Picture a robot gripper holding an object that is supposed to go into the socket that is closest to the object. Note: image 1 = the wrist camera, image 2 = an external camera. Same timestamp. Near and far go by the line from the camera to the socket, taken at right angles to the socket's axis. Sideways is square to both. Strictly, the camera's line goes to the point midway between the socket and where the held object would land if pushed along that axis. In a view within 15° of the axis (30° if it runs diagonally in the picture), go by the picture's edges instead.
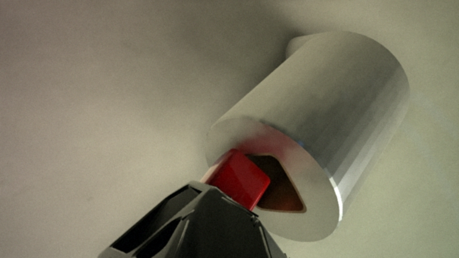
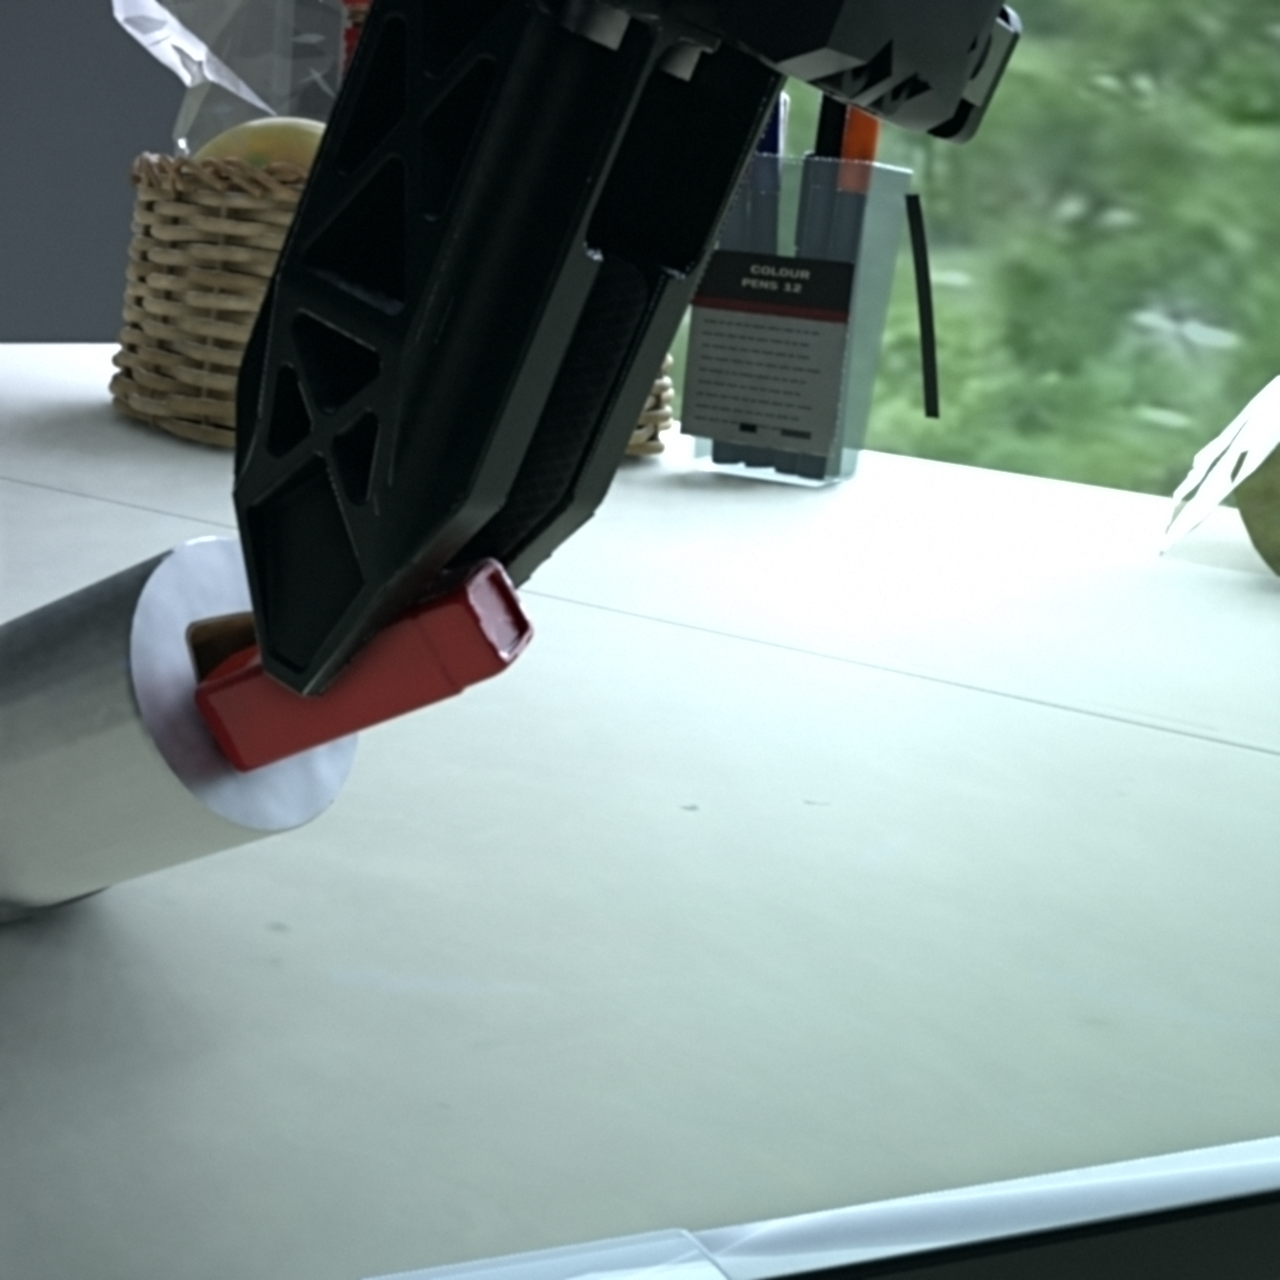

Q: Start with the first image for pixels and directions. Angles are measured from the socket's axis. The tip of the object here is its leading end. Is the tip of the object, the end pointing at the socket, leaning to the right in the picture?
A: No
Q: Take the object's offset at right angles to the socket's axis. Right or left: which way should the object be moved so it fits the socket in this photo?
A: right
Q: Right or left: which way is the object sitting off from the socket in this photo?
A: left
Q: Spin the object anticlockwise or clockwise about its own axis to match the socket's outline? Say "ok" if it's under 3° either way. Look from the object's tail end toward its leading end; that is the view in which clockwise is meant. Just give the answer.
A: clockwise
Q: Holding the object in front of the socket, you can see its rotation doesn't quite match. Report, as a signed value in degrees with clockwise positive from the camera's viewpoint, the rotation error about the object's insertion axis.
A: -21 degrees
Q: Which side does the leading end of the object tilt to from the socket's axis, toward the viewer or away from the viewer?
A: toward
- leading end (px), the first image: [241, 171]
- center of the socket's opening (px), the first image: [265, 183]
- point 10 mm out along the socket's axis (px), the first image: [238, 216]
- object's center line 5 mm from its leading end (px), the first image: [229, 188]
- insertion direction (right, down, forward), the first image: [0.59, -0.55, 0.59]
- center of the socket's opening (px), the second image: [251, 682]
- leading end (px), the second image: [238, 713]
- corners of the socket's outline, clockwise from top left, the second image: [184, 626], [278, 610], [316, 734], [223, 758]
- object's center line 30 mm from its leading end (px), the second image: [460, 627]
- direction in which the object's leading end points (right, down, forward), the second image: [-0.84, 0.31, 0.45]
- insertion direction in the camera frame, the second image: [-0.79, 0.27, 0.55]
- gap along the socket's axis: 1 mm
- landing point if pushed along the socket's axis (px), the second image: [230, 716]
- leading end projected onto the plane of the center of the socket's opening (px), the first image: [245, 167]
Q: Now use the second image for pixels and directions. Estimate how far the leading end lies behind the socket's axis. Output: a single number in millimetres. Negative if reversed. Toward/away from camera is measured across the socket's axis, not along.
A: -5
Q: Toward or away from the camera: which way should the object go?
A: Away from the camera
